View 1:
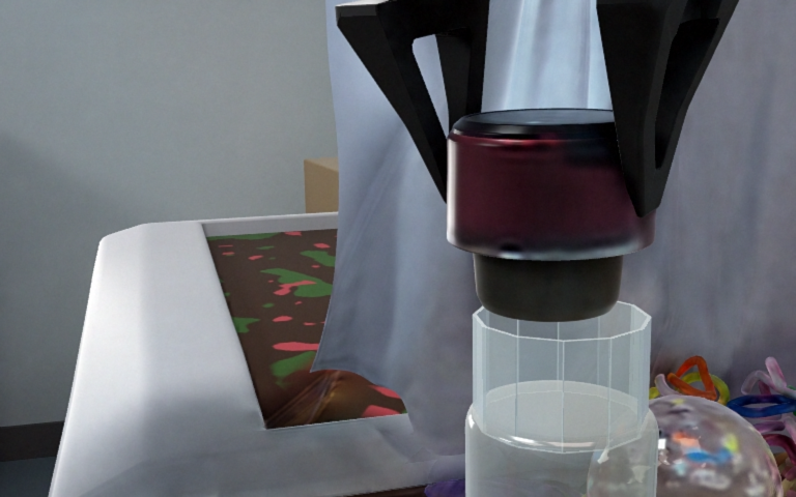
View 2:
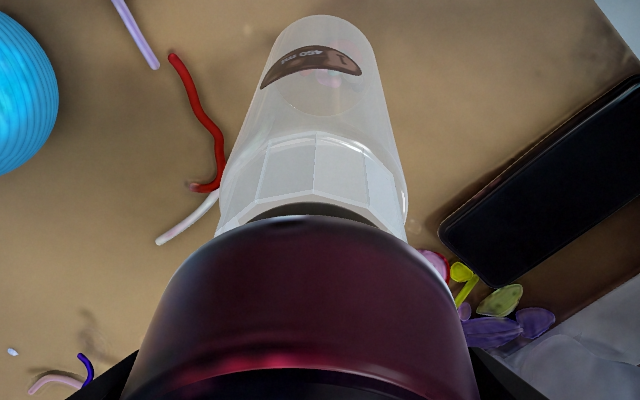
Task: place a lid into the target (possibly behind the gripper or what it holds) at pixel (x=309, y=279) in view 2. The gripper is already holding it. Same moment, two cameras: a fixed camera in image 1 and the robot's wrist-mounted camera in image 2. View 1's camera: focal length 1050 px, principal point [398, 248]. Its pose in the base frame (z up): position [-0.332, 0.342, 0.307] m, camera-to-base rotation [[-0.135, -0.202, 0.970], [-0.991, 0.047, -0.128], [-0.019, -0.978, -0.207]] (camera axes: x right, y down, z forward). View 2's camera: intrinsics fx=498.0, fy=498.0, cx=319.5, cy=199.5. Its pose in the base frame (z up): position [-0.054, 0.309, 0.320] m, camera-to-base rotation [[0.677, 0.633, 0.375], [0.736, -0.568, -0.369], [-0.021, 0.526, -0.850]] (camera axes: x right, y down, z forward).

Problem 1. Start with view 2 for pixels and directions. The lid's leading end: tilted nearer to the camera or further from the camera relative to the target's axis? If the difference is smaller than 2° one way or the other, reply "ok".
ok
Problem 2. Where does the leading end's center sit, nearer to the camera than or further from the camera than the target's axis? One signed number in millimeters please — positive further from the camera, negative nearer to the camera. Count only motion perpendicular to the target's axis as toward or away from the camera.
-9.0
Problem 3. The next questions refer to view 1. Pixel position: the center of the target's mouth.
[561, 315]
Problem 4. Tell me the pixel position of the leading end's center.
[546, 304]
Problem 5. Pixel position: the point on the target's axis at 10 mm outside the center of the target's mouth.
[561, 288]
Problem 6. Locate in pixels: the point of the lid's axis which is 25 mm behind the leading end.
[547, 234]
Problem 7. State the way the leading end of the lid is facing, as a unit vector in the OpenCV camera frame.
[0.02, 0.98, 0.21]
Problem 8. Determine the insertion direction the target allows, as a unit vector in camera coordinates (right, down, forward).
[0.02, 0.98, 0.21]
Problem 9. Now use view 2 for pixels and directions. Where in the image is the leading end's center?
[312, 268]
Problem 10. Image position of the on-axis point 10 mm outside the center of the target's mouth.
[308, 303]
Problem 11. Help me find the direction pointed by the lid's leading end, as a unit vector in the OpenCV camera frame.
[0.02, -0.52, 0.85]
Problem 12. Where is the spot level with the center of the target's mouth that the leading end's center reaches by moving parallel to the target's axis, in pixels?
[313, 255]
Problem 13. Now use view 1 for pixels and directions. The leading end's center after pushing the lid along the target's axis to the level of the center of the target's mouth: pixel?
[546, 321]
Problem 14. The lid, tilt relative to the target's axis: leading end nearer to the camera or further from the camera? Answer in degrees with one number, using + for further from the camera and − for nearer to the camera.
0.4
